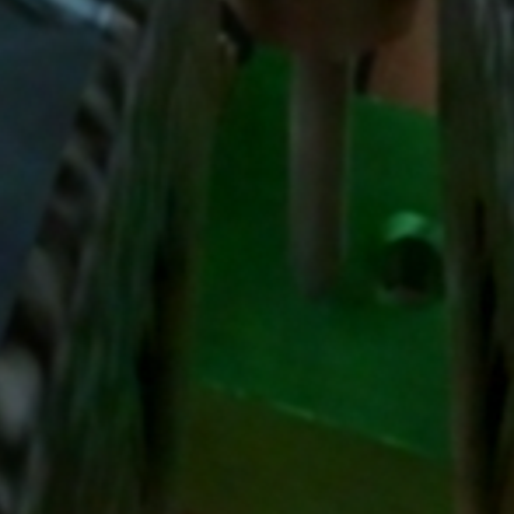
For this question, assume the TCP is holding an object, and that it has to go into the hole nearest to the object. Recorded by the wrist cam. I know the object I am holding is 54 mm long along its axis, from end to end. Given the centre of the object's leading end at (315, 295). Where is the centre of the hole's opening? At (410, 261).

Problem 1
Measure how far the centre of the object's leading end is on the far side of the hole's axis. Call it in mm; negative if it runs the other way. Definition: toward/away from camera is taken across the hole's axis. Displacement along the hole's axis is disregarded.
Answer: -4.2
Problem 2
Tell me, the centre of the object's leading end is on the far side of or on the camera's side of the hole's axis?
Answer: Camera's side
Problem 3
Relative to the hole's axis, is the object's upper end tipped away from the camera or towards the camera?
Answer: Away
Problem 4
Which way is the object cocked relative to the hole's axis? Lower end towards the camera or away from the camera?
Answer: Towards
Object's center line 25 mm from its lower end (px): (322, 62)
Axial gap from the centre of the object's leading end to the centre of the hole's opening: 1.5 mm
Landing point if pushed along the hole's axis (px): (315, 305)
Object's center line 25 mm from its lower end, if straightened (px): (317, 122)
